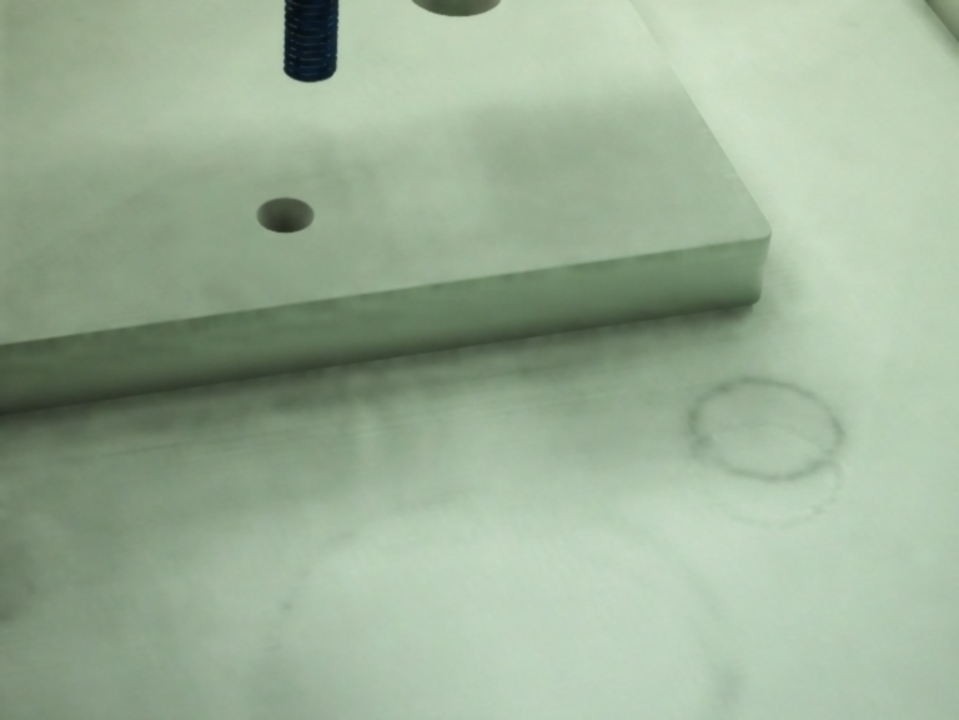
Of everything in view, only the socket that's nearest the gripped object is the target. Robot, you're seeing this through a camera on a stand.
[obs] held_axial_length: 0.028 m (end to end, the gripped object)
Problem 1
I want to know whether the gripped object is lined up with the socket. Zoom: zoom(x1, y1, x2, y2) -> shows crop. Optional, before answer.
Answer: zoom(170, 0, 500, 330)
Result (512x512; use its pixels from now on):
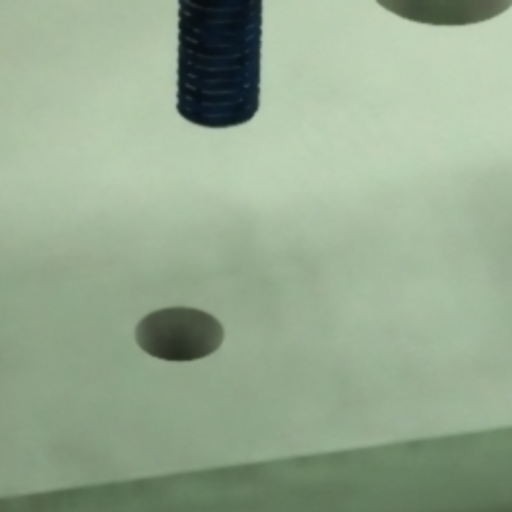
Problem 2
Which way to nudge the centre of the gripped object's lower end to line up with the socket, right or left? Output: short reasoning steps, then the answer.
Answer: Bottom at [217, 109], socket at [179, 333]
Gap along the axis ≈ 27.9 mm
Pushed straight in, it lands at [215, 342]
Its miss has a component of 36.5 px right
Scale that way ≈ 9.94 px/mm
Offset = 36.5 / 9.94 = 3.7 mm
Final answer: Left
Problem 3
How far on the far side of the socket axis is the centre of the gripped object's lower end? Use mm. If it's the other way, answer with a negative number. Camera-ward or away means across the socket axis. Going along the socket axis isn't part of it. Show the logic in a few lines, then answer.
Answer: Bottom at [217, 109], socket at [179, 333]
Gap along the axis ≈ 27.9 mm
Pushed straight in, it lands at [215, 342]
Its miss has a component of 8.5 px closer to the camera
Scale that way ≈ 5.99 px/mm
Offset = 8.5 / 5.99 = 1.4 mm
Final answer: -1.4
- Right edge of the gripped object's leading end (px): [259, 110]
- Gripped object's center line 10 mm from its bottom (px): [220, 17]
